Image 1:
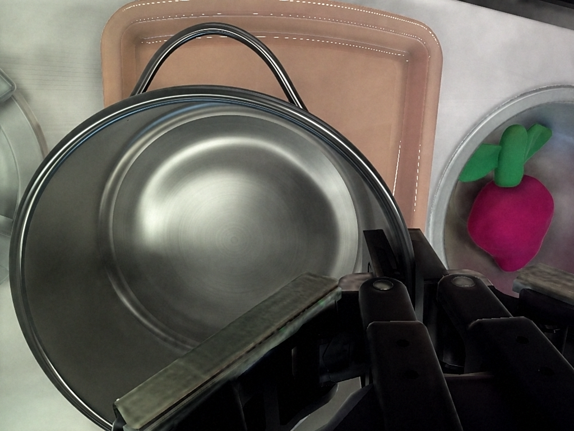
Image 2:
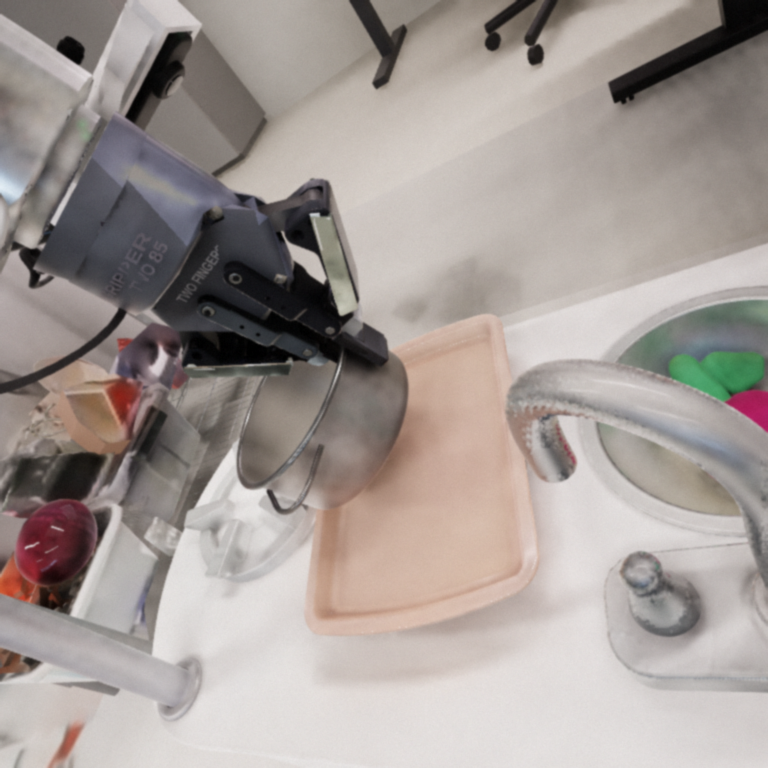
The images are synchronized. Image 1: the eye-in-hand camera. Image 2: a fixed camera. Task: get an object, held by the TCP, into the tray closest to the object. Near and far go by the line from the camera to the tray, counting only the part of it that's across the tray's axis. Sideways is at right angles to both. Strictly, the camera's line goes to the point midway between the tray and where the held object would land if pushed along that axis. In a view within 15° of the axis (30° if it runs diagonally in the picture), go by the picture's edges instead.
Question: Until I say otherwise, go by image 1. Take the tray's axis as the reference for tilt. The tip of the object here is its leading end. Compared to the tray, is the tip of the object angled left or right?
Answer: Right.

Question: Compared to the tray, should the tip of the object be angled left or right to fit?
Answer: Left.

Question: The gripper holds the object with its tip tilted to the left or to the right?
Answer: The tip is tilted to the right.

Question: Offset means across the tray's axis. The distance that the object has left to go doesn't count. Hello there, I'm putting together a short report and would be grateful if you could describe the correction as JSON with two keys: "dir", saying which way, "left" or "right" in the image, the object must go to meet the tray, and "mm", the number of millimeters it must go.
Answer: {"dir": "right", "mm": 25.6}

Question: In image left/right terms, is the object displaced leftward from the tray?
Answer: Yes

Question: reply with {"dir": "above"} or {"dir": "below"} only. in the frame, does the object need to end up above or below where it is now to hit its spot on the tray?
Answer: {"dir": "below"}

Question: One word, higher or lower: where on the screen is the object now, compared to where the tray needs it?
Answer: higher

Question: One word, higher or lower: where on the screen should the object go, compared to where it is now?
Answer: lower
